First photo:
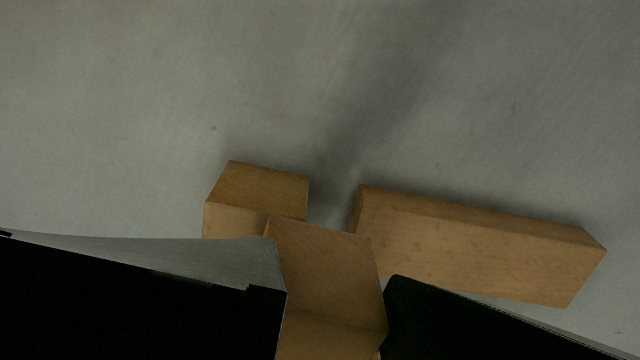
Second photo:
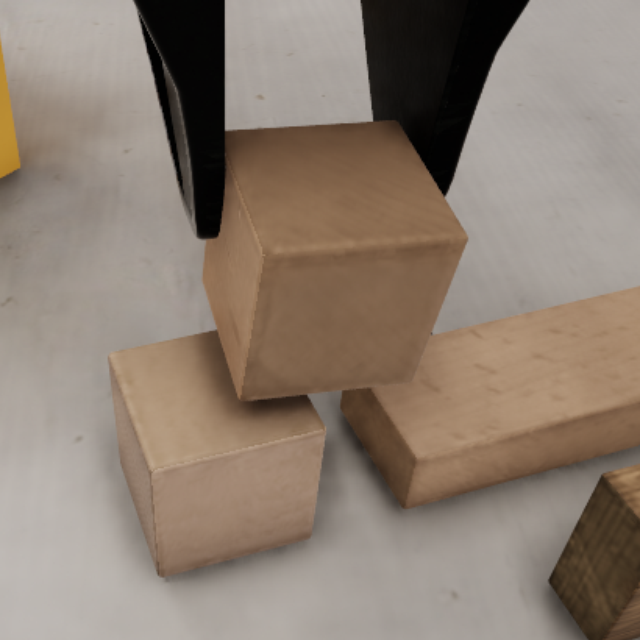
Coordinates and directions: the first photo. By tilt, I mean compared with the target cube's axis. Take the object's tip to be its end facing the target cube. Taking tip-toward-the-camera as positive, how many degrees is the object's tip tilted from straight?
6 degrees
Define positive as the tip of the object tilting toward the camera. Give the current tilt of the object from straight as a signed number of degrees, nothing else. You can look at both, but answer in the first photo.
6
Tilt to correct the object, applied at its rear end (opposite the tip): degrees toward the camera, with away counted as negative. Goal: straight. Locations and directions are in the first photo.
6°
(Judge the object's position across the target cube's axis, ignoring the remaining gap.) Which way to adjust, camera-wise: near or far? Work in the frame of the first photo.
Far.
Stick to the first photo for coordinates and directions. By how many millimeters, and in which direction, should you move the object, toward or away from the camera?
3.6 mm away from the camera
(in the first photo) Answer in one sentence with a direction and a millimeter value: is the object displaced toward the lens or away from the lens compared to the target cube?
It is displaced 3.6 mm toward the lens.
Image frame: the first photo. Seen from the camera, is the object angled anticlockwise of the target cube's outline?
No
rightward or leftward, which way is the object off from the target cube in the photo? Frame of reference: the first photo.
rightward
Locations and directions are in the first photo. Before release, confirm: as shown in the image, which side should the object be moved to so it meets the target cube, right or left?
Left
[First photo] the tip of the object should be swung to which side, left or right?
right
